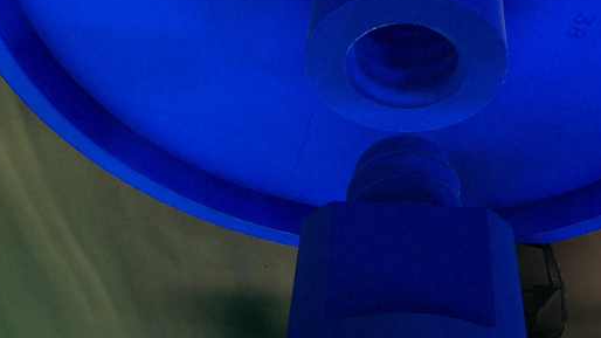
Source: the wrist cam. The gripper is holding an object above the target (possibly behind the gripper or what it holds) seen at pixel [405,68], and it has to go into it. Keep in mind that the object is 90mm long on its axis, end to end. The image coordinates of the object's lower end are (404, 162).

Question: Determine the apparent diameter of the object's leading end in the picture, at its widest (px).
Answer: 89 px
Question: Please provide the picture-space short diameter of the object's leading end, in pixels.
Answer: 62 px
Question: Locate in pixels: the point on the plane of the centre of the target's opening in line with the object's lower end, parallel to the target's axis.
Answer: (405, 83)
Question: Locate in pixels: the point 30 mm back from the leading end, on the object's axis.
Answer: (403, 287)
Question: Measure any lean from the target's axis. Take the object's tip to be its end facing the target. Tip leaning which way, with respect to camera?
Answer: Away from the camera.
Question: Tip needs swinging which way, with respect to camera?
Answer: Toward the camera.
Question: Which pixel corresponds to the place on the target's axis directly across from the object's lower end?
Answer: (403, 147)
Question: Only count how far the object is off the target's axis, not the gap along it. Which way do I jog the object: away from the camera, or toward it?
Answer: toward
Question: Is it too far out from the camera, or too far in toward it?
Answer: Too far out from the camera, 5 mm.
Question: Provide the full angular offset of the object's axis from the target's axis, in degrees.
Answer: 6.9°
